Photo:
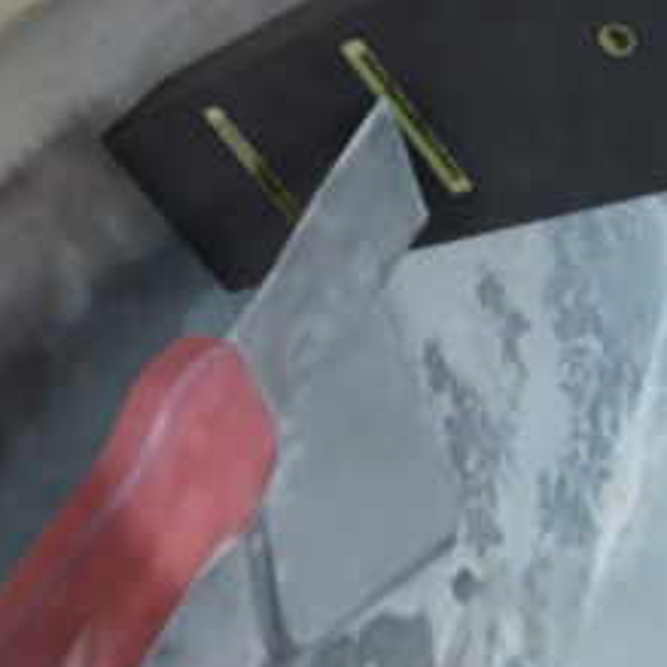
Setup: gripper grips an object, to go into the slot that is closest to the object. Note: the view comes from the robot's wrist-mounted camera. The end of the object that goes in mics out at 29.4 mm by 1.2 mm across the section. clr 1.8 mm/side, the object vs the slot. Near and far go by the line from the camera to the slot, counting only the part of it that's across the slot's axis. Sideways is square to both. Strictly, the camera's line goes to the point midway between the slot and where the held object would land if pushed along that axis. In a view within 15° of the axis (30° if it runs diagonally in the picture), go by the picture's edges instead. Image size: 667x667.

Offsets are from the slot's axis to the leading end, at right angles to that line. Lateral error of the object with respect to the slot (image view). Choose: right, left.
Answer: Right
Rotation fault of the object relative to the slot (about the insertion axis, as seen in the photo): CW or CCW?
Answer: CW
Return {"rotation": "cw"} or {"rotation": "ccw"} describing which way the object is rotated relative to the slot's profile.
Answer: {"rotation": "cw"}
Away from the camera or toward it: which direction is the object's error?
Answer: Away from the camera.
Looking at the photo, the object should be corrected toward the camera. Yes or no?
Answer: Yes
